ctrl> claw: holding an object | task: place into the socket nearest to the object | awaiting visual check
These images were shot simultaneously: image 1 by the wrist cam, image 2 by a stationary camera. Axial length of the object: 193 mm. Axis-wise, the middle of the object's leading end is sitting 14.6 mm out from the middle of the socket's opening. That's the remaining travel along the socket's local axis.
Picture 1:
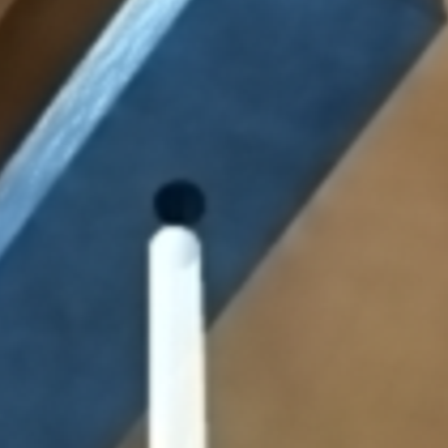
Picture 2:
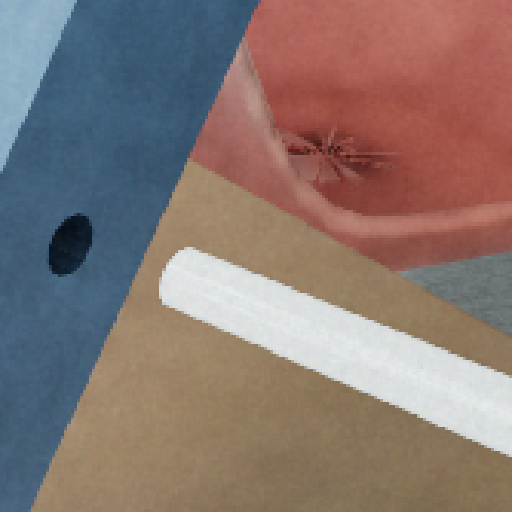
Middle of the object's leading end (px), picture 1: (175, 248)
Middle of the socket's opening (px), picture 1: (179, 203)
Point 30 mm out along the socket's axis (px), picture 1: (183, 338)
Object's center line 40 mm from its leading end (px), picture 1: (177, 445)
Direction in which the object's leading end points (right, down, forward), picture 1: [0.03, -0.29, 0.96]
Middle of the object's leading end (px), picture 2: (180, 277)
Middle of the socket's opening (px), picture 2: (70, 245)
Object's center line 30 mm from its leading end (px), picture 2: (468, 398)
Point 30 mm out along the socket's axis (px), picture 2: (320, 356)
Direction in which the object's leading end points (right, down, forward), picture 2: [-0.70, -0.36, 0.62]
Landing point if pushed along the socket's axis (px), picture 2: (66, 227)
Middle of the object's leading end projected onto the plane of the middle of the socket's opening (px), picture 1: (173, 187)

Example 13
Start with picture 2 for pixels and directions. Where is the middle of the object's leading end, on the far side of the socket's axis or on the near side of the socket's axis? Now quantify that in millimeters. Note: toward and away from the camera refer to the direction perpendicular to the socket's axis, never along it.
Near side, 1.9 mm
